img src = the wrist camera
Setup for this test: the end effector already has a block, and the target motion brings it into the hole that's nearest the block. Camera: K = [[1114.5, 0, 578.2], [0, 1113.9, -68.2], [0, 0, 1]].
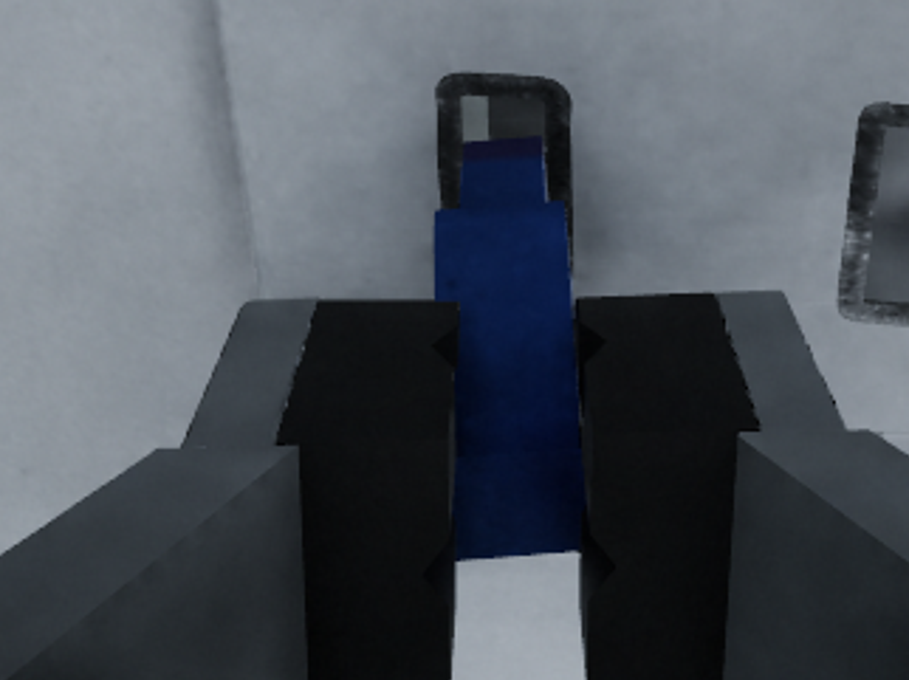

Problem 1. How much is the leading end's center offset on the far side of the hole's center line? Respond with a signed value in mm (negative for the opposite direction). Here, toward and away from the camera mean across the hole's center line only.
-0.5

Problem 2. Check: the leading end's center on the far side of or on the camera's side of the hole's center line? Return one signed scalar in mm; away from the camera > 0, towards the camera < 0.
-0.5

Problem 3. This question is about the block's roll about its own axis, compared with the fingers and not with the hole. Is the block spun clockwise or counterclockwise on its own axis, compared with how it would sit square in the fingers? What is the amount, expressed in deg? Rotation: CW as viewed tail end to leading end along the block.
Counterclockwise, 6.0°

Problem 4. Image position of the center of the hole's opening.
(505, 189)

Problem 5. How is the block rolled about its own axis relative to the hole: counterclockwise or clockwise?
Counterclockwise

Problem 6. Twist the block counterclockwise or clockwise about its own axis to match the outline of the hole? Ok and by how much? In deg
Clockwise, 3.5°

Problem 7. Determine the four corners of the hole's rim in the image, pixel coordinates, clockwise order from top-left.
(457, 94), (545, 99), (549, 278), (469, 272)

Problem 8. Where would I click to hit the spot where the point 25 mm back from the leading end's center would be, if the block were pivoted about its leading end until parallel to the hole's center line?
(448, 472)

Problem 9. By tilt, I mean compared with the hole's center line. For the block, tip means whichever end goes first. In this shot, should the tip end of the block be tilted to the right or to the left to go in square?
It should be tilted to the right.

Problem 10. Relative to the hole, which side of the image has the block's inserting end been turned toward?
Left

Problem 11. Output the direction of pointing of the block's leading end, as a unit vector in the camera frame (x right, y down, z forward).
[-0.06, -0.44, 0.90]

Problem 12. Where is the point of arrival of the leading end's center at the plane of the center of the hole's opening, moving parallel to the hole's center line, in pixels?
(522, 189)

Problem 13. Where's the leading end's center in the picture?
(513, 223)

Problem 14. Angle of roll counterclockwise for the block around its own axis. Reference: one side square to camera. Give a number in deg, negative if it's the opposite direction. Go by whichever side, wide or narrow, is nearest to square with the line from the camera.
5.3

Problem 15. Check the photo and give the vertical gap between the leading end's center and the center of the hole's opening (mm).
4.8 mm
